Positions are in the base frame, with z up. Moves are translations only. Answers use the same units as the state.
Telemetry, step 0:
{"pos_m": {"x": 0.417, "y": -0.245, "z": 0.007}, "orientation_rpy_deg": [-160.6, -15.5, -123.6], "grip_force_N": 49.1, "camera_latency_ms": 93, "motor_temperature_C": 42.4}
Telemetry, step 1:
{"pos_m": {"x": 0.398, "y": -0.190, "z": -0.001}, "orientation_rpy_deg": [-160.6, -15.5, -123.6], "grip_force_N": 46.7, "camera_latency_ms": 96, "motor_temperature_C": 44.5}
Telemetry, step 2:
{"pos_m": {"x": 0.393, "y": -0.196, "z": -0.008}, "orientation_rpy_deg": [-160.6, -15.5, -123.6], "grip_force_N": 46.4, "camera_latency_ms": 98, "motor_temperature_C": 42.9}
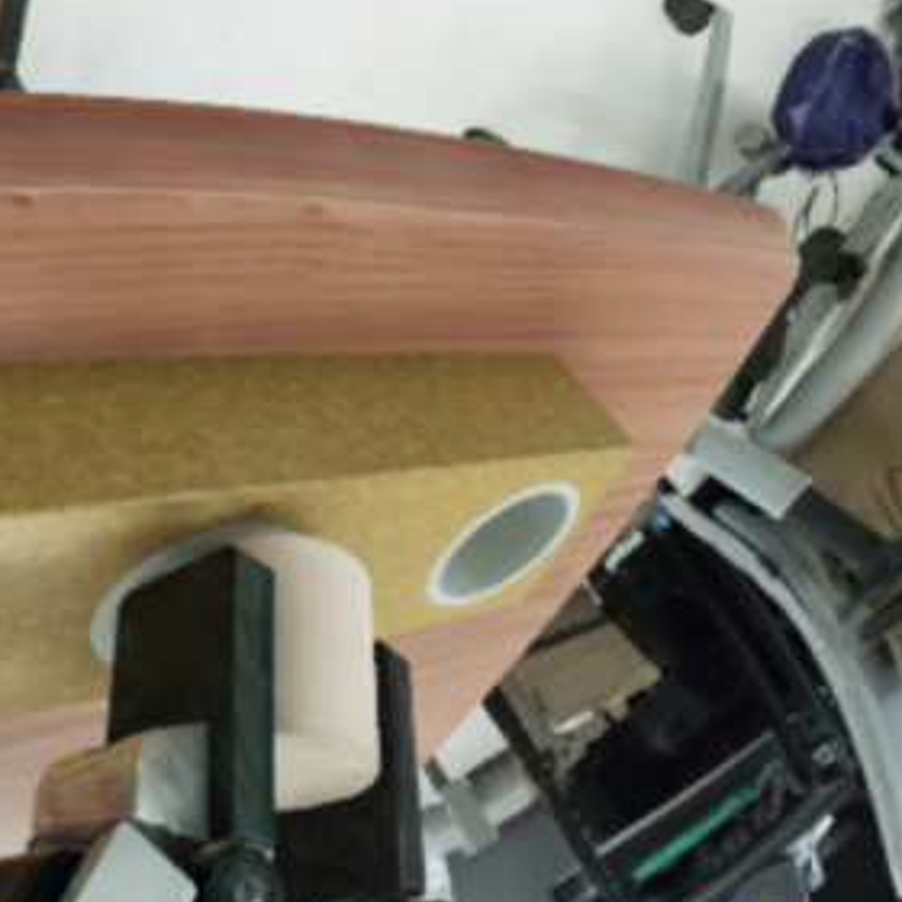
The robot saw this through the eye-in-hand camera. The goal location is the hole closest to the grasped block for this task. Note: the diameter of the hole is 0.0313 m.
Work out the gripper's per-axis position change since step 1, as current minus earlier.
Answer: {"x": -0.005, "y": -0.006, "z": -0.007}
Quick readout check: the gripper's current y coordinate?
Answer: -0.196
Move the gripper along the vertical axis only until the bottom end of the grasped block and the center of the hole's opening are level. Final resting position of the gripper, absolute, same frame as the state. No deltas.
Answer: {"x": 0.393, "y": -0.196, "z": -0.015}
